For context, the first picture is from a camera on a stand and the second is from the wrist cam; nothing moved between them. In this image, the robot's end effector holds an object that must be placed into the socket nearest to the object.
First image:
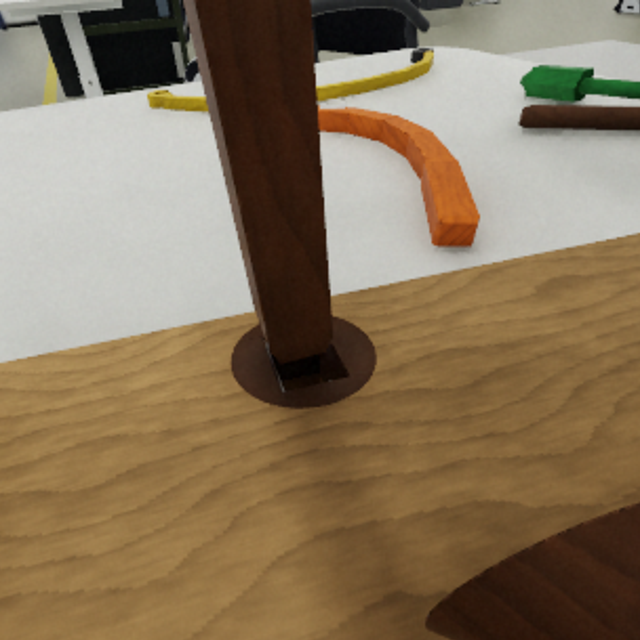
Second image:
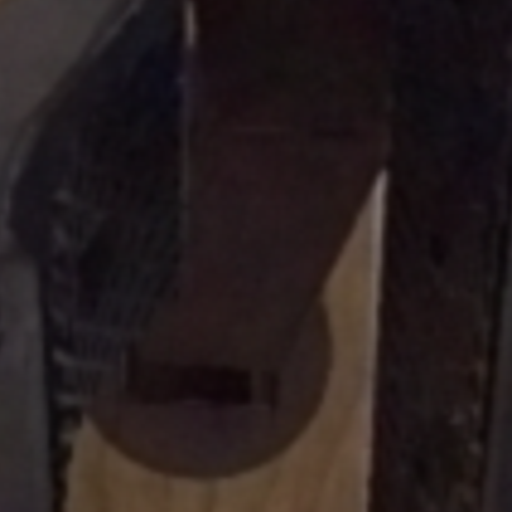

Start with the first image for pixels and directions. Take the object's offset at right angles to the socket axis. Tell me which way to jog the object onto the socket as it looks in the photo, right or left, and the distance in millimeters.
Right, 1.5 millimeters
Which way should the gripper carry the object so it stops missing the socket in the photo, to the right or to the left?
It should carry it to the right.
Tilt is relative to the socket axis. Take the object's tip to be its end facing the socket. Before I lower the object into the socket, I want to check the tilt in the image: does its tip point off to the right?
Yes
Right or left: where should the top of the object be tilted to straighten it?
right
